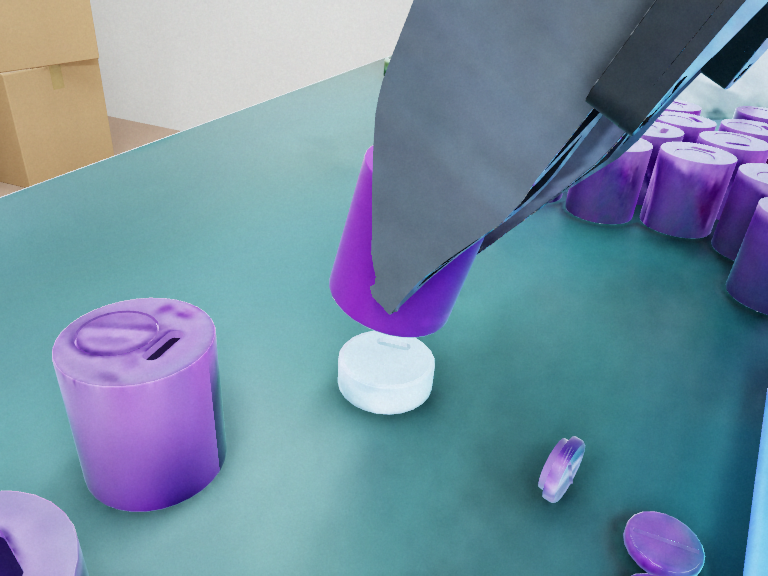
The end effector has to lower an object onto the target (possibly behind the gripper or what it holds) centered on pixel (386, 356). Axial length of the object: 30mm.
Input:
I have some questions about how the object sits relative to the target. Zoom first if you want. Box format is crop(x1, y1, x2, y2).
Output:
crop(270, 210, 490, 430)
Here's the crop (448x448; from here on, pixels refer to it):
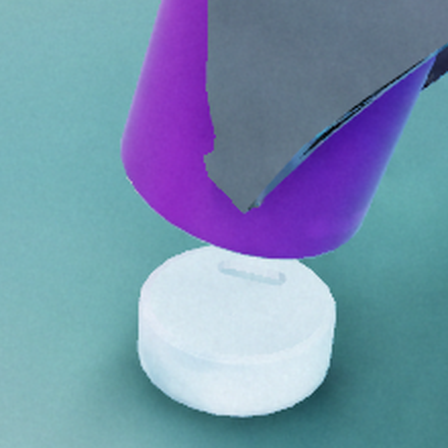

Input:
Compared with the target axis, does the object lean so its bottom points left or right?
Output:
left

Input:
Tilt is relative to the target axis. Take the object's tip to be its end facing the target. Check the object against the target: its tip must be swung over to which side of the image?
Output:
Right

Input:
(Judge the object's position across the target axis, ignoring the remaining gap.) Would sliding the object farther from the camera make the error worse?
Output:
No

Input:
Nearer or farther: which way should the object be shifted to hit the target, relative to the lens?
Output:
Farther

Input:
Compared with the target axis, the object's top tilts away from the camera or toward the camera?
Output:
toward

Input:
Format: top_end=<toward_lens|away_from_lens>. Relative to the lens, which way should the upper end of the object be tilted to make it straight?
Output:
top_end=away_from_lens
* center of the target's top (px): [237, 298]
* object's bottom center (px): [243, 174]
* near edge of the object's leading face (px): [235, 254]
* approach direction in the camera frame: [-0.06, 0.86, 0.51]
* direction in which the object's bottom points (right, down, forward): [-0.28, 0.78, 0.56]
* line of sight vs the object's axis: 55.5°
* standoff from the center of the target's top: 18.4 mm
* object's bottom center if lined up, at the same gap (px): [248, 163]
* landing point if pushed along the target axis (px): [233, 311]
